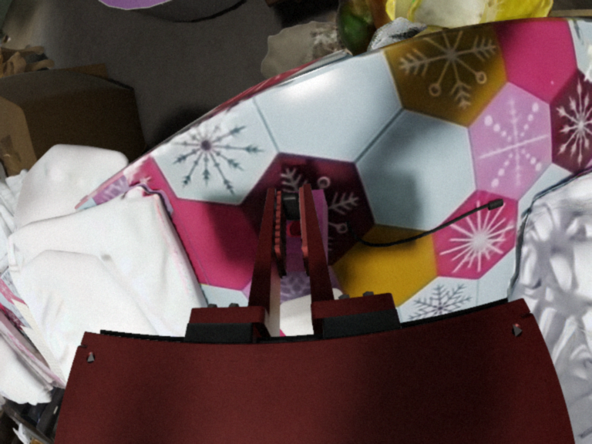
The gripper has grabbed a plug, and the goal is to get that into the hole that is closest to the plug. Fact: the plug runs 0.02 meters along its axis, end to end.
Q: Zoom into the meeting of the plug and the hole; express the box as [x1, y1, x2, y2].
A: [230, 170, 330, 270]
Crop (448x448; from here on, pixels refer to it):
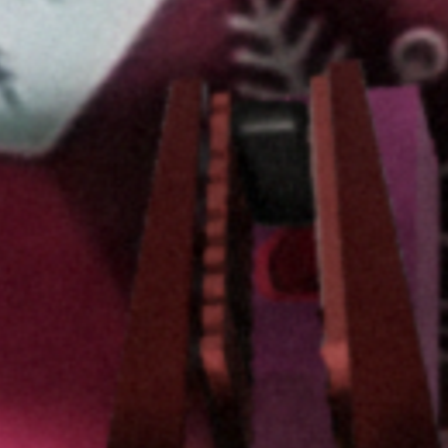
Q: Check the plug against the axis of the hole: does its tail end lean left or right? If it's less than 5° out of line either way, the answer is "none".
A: right
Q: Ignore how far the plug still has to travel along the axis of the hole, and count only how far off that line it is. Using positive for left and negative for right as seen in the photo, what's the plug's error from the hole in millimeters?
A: +1.9 mm
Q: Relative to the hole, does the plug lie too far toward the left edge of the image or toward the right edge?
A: It lies too far toward the left edge.
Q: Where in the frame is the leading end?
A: [287, 215]
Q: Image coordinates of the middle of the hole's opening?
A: [320, 258]
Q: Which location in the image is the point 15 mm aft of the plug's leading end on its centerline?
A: [272, 134]
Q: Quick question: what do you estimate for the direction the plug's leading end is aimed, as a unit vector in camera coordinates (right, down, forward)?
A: [0.12, 0.63, 0.77]
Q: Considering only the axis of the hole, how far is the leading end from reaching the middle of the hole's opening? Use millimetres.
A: 11.1 mm
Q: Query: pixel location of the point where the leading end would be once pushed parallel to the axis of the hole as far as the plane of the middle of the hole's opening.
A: [306, 262]
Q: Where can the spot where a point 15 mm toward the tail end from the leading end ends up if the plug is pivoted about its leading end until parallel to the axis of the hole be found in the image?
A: [259, 143]
